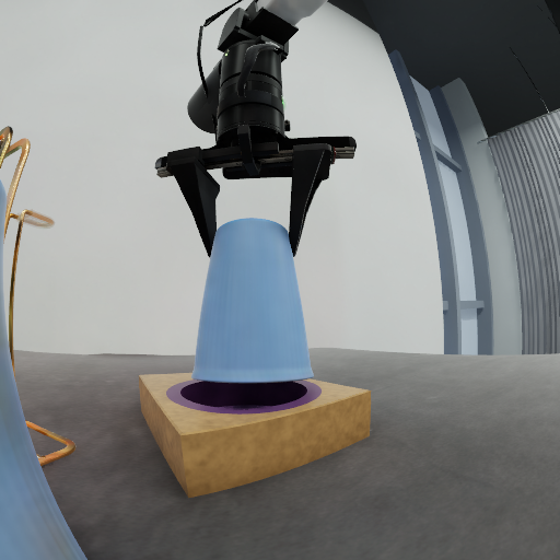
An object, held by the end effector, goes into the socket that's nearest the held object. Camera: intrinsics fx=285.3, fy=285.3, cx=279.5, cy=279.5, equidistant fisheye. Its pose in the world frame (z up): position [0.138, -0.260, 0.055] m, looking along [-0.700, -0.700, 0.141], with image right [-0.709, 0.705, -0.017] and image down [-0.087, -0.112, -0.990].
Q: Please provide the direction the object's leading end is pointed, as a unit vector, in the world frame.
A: [0.09, 0.10, -0.99]
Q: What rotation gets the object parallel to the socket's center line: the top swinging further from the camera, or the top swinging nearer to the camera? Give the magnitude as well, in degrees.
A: Nearer, 8°
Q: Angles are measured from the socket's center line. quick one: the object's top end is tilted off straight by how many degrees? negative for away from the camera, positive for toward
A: -8°
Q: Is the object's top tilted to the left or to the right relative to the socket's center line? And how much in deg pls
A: Right, 1°
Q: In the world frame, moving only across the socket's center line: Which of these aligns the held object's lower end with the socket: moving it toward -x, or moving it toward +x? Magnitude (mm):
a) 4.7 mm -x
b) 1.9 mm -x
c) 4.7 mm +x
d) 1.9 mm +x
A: c
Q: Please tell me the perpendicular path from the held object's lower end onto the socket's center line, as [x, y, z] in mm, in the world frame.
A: [4.7, -4.1, 0.0]
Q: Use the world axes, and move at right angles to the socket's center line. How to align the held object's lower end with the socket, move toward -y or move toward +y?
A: -y
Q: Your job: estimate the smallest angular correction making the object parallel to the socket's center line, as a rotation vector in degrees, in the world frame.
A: [-6, 5, 0]
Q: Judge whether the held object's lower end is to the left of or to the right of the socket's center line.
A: Right
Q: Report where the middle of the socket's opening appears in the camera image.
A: [243, 389]
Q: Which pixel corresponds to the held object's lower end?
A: [252, 378]
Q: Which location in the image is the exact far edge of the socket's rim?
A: [244, 377]
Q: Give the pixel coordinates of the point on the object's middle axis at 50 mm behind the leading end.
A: [251, 307]
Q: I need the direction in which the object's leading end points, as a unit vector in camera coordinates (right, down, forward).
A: [0.02, 0.96, -0.27]
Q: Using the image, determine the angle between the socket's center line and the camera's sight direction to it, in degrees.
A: 76°
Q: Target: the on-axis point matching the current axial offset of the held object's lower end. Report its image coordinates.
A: [243, 378]
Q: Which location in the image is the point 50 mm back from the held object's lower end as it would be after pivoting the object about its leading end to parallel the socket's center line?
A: [251, 306]
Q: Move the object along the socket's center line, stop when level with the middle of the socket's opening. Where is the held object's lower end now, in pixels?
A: [252, 389]
